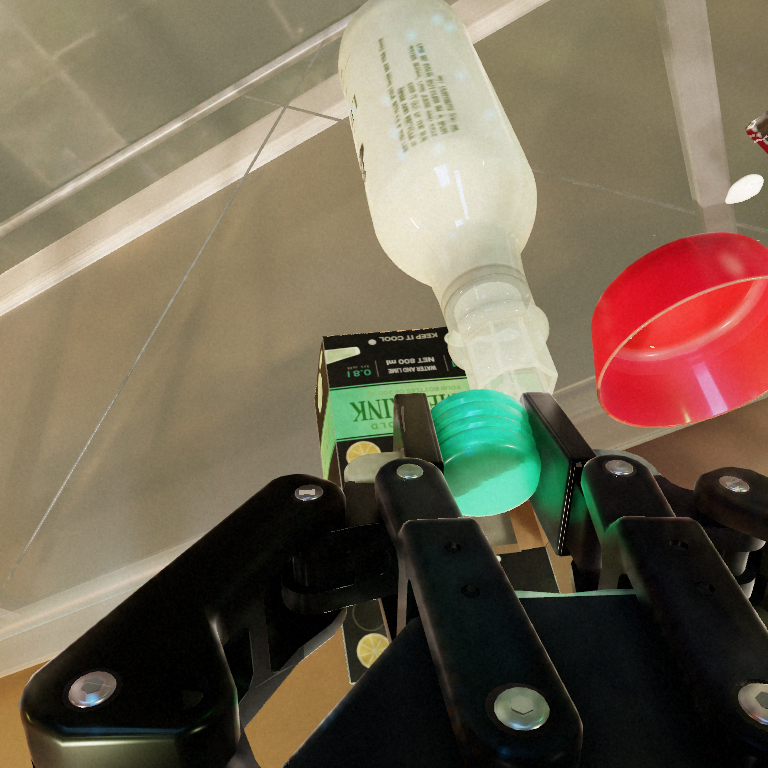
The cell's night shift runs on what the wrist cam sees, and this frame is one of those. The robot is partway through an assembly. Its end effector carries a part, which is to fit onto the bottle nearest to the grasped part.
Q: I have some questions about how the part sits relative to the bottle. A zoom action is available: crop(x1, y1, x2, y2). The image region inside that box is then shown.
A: crop(340, 280, 610, 550)
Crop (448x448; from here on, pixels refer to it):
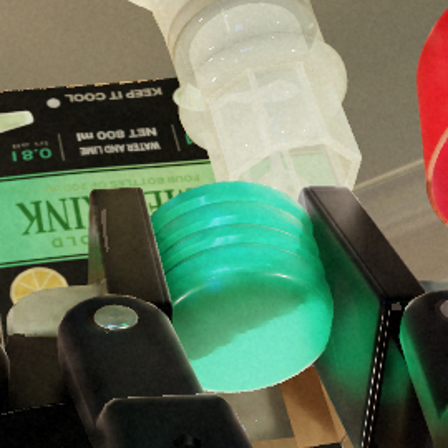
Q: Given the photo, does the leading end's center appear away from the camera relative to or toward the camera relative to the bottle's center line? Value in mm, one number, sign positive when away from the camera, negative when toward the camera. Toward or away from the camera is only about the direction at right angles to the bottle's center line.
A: 3.3
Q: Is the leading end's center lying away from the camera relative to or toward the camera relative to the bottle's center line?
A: away
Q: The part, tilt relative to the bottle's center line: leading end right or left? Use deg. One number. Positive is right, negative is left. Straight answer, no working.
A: 3
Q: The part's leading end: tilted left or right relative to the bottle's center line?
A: right
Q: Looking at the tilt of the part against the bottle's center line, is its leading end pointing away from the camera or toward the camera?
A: away
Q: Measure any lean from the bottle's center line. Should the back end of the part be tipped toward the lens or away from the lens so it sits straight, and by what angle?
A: Away from the lens, 11°
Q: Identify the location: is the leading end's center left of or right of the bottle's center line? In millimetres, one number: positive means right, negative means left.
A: -11.7
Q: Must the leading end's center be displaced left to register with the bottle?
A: no
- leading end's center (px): [223, 243]
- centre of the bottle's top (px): [291, 183]
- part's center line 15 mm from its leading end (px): [238, 323]
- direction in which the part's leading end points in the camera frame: [-0.04, -0.67, 0.75]
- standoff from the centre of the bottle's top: 4.3 mm
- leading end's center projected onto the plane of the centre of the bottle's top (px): [216, 219]
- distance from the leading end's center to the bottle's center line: 12.1 mm
